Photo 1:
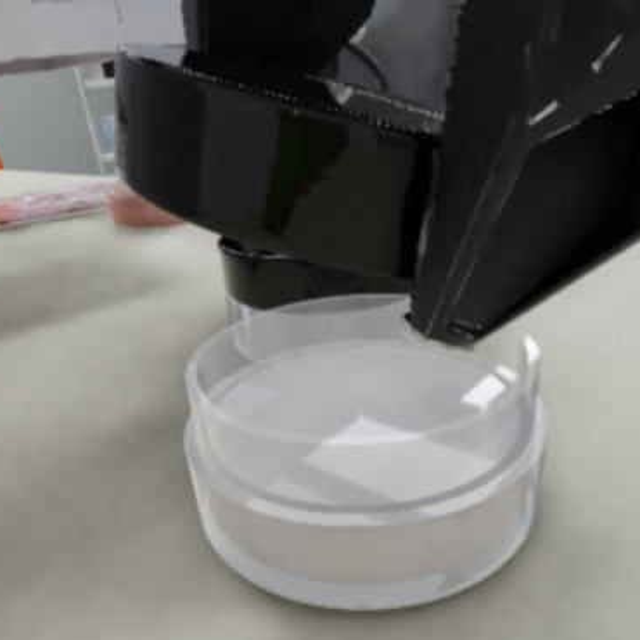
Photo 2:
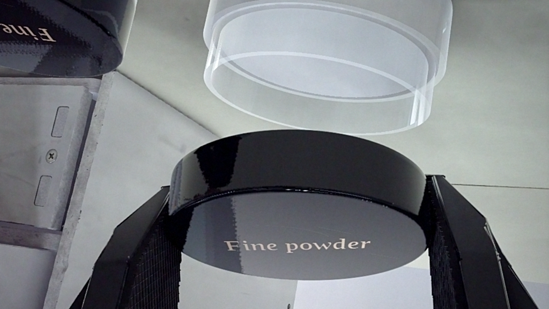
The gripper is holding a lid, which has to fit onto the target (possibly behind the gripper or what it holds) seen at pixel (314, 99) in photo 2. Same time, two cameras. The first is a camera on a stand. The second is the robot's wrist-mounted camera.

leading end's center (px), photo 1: (343, 202)
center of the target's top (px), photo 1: (359, 350)
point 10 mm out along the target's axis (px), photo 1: (356, 279)
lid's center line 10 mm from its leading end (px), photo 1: (361, 111)
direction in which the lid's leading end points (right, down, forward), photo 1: [-0.20, 0.83, 0.52]
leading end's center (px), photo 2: (298, 191)
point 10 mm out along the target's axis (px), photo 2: (307, 144)
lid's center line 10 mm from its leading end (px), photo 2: (296, 236)
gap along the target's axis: 19.8 mm
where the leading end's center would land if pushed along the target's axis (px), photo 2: (313, 101)
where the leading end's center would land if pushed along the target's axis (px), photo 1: (351, 351)
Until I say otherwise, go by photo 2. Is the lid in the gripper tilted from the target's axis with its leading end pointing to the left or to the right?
left
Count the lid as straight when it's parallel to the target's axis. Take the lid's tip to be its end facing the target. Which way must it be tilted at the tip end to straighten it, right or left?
right
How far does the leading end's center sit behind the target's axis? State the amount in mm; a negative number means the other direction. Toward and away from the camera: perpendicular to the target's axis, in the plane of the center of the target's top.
1.1
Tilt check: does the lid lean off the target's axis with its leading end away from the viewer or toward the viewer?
away
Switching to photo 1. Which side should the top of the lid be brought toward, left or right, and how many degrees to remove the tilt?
Left, 15°
